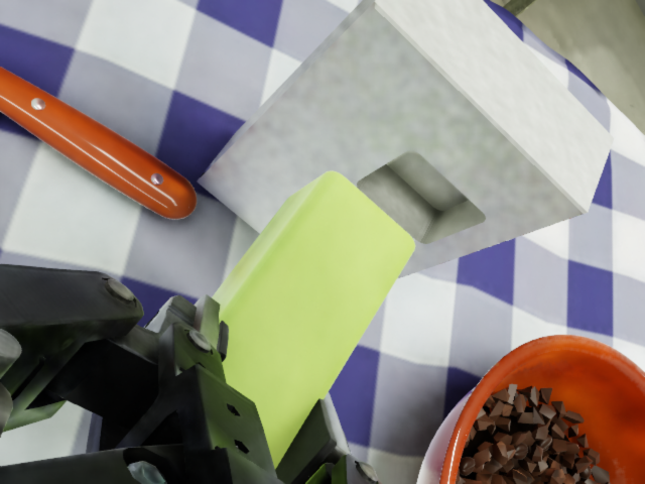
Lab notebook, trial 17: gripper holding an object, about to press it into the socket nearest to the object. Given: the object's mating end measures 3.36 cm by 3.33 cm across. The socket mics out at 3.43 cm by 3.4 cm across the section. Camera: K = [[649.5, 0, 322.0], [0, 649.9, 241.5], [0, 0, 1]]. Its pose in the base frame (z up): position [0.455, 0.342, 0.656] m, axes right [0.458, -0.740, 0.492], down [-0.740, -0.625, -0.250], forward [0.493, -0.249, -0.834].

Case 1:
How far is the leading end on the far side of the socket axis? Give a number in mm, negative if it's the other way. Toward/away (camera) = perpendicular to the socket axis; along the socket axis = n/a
-12.1
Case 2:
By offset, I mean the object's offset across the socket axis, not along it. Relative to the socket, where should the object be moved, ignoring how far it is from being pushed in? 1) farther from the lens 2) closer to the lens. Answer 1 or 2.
1
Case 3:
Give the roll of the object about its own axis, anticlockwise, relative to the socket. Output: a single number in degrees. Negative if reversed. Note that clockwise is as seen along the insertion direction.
2
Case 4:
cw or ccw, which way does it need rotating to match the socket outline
cw
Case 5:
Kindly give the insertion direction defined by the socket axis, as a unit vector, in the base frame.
[1.00, 0.00, 0.00]
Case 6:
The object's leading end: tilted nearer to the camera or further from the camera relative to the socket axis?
Nearer
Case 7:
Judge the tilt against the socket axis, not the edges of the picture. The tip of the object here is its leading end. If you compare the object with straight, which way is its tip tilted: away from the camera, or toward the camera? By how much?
Toward the camera, 5 degrees
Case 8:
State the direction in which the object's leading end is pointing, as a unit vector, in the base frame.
[0.99, -0.02, 0.10]
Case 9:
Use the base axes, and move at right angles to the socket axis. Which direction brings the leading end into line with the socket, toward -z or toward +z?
-z
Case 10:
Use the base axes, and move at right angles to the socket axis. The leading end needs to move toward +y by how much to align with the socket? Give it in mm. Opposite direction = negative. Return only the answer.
-18.6
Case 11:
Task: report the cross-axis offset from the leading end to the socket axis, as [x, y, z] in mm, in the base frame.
[0.0, -18.6, -5.9]
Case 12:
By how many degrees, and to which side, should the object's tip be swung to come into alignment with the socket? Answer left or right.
3 degrees, left
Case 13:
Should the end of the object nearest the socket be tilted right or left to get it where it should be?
left
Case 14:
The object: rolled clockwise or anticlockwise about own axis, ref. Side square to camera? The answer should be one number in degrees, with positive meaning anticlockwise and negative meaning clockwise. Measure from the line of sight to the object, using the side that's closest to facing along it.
-14
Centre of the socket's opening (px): (418, 201)
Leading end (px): (352, 216)
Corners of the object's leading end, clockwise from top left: (290, 195), (335, 163), (421, 241), (366, 260)
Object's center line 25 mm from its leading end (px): (307, 282)
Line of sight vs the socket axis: 53 deg
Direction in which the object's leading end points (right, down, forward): [0.52, -0.75, 0.41]
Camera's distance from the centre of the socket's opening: 21.6 cm
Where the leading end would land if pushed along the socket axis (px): (388, 157)
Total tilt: 6 deg
